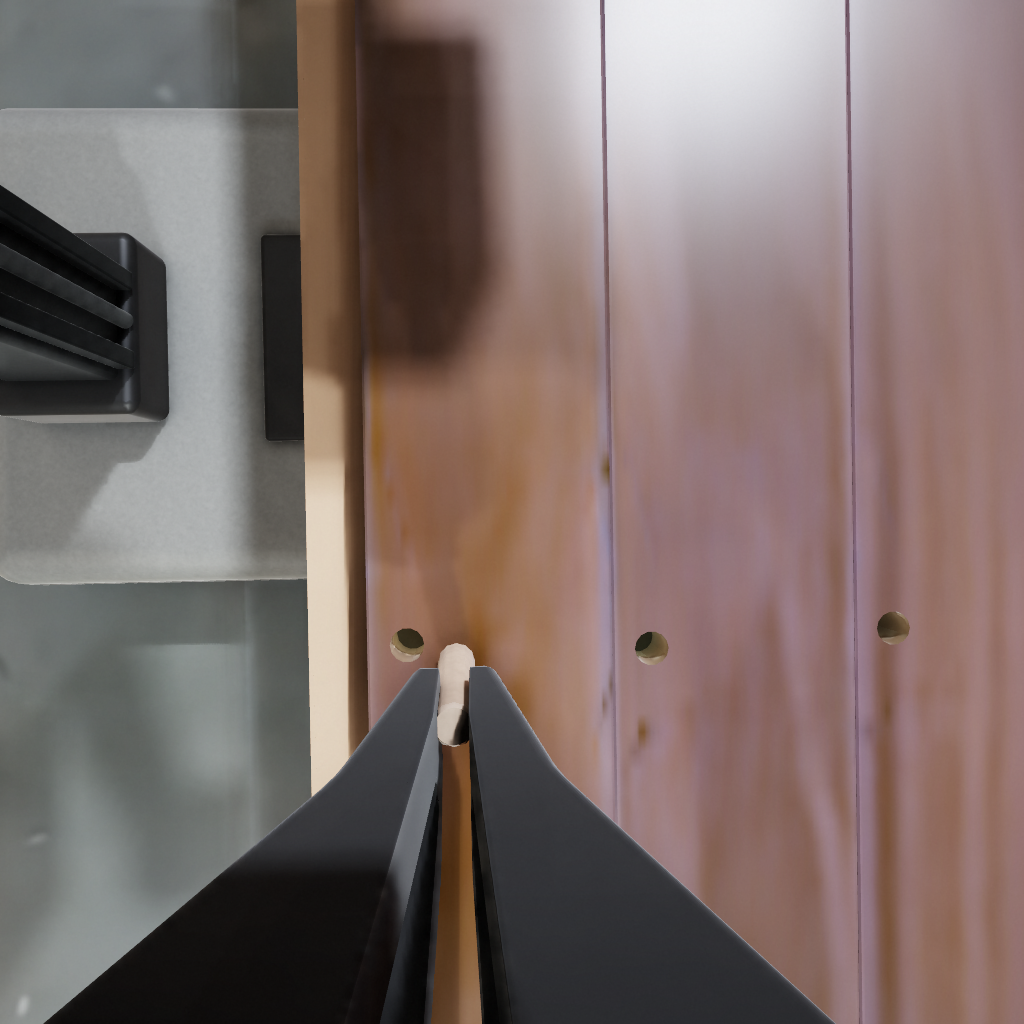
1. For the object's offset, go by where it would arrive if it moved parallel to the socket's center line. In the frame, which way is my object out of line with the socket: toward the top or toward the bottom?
bottom
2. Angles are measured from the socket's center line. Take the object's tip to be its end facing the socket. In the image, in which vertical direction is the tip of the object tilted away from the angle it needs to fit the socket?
Up
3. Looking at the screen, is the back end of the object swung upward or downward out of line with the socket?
downward
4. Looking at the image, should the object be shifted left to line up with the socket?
Yes
